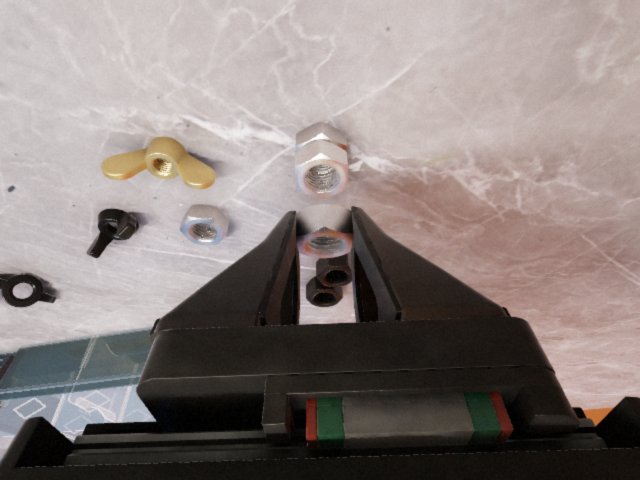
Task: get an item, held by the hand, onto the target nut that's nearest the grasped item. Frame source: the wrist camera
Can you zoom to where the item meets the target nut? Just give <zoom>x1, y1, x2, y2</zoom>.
<zoom>240, 110, 390, 260</zoom>
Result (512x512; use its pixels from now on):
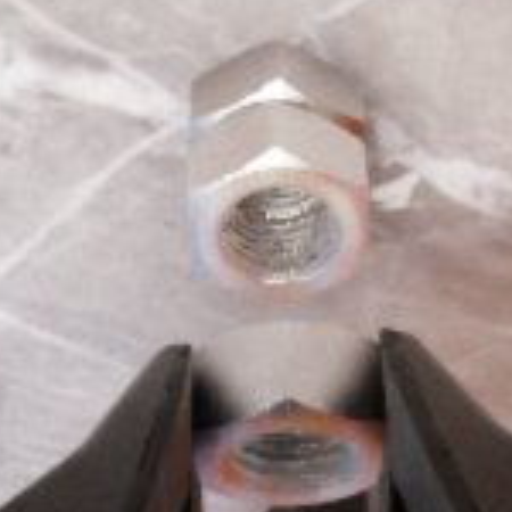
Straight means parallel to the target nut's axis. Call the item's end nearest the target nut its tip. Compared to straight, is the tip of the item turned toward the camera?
Yes
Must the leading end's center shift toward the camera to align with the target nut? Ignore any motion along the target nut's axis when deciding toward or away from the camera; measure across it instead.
No
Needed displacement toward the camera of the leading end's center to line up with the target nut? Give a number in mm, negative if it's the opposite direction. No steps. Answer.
-3
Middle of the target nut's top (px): x=278, y=236
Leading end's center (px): x=287, y=372
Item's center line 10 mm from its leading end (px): x=290, y=450
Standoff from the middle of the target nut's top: 27 mm
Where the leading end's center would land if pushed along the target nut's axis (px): x=282, y=221
